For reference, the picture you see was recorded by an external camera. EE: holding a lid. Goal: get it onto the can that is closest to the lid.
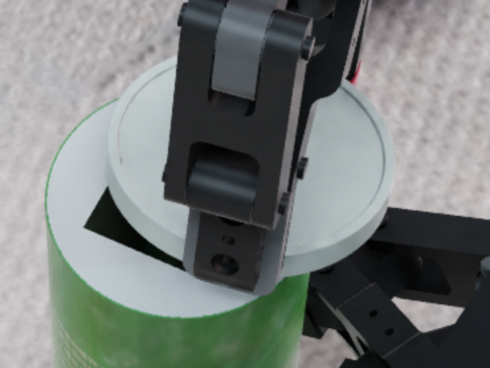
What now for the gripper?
Tilt the lid's top 3° left and 11° toward the camera, pivoting on its bottom. Move the lid 15.3 mm left and 4.5 mm toward the camera. Then guide it straight on.
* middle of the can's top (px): (181, 198)
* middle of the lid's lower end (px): (248, 169)
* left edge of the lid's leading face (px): (104, 153)
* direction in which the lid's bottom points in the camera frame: [-0.09, 0.70, 0.71]
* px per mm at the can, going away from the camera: 3.5
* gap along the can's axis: 8.1 mm
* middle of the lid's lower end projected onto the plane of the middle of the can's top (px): (246, 187)
